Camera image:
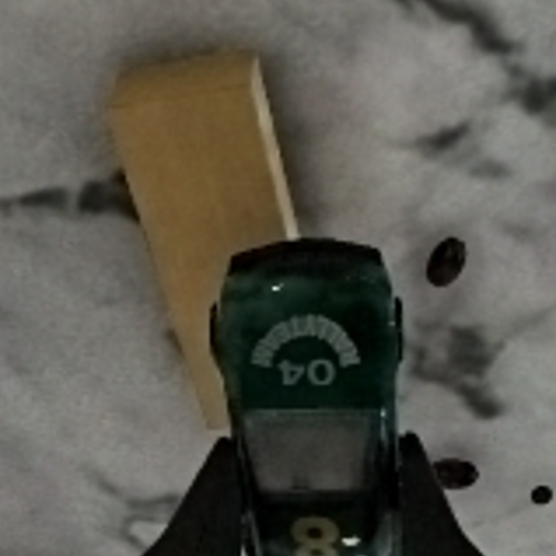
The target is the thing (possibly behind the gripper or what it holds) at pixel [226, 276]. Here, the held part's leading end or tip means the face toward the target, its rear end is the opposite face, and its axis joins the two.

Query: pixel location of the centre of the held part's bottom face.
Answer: (316, 401)
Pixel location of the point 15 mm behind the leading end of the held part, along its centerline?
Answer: (314, 468)
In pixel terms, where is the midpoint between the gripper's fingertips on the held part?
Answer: (325, 467)
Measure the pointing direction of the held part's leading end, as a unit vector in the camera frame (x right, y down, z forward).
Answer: [0.05, -0.53, 0.85]
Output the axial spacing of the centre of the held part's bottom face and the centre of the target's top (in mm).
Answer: 30.9 mm
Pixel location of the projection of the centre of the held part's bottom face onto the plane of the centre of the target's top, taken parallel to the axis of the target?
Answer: (316, 286)
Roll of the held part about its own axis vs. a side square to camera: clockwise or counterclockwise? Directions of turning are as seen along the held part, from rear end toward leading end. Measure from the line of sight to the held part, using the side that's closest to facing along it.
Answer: Counterclockwise
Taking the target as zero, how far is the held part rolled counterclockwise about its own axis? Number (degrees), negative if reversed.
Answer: -6
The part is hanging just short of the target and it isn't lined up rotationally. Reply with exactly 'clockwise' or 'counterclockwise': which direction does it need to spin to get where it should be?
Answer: counterclockwise
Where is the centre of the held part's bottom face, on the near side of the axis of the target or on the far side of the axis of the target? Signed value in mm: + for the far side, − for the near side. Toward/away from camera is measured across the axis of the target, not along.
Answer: +1.1
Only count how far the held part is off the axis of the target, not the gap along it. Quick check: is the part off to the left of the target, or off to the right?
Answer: It's off to the right.
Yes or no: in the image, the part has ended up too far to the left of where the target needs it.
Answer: No
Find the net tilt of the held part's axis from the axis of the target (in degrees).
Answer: 1 degree
